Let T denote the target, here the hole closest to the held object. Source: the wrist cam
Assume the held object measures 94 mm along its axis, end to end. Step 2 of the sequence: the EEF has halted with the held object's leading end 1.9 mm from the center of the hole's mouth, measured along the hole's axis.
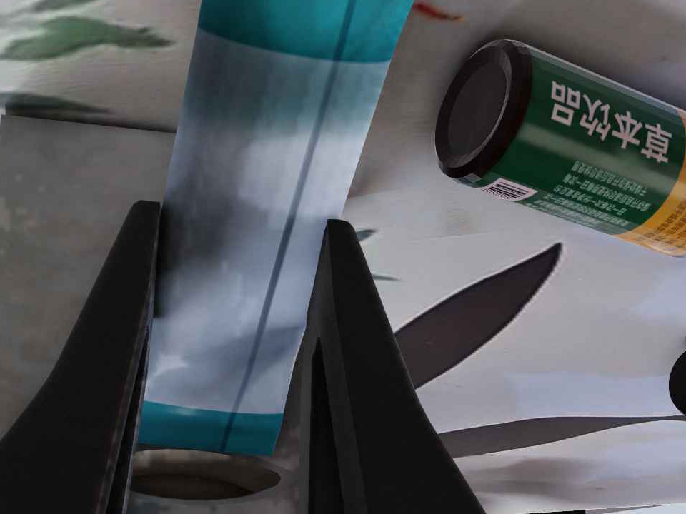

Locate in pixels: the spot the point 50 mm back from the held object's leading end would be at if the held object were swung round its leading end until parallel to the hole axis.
(242, 294)
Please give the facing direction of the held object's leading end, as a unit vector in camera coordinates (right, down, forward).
[-0.20, 0.74, 0.64]
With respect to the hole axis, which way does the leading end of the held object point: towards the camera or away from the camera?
towards
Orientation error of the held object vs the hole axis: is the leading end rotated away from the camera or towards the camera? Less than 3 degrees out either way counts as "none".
towards
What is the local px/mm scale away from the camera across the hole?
5.9
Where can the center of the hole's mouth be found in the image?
(187, 474)
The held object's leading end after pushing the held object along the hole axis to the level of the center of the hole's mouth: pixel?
(192, 451)
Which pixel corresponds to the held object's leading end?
(194, 447)
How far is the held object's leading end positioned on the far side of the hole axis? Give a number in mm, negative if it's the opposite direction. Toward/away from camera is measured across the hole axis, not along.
4.1
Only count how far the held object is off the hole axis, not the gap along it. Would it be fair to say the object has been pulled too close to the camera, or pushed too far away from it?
pushed
